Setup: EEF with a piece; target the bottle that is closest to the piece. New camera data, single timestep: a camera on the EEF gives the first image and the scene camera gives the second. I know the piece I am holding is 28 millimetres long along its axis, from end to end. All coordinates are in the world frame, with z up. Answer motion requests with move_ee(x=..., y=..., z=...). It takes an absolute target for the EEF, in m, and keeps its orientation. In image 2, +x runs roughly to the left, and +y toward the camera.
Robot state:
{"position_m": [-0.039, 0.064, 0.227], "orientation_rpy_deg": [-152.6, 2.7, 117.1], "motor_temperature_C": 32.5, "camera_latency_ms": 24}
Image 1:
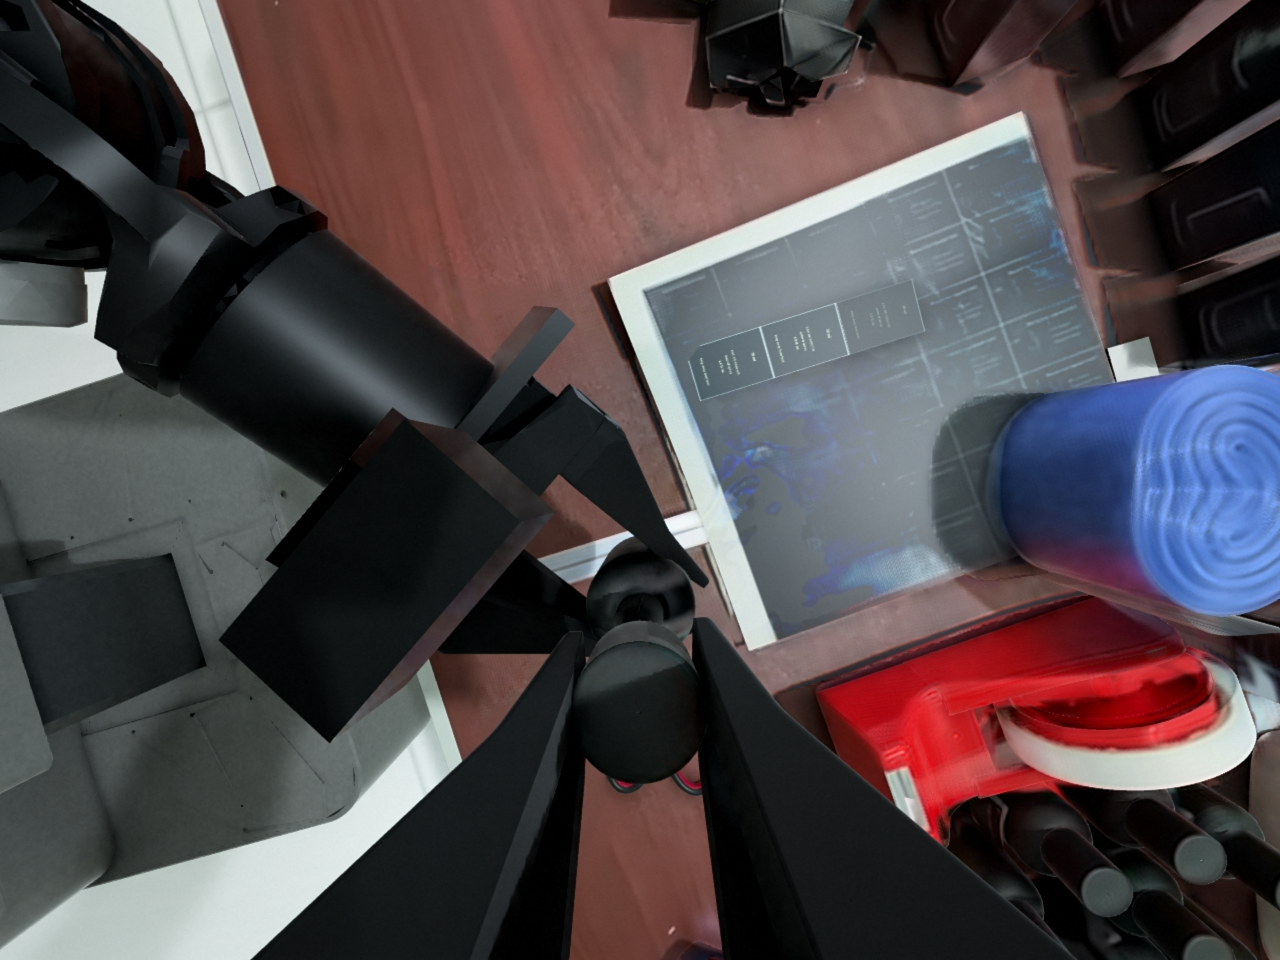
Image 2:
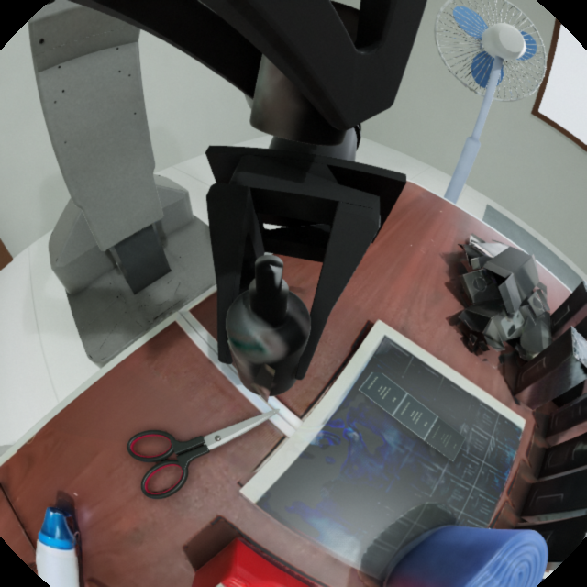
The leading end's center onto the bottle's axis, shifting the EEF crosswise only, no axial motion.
move_ee(x=-0.034, y=0.063, z=0.227)

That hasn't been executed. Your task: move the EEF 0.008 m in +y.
move_ee(x=-0.039, y=0.072, z=0.227)

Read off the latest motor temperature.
32.5 C
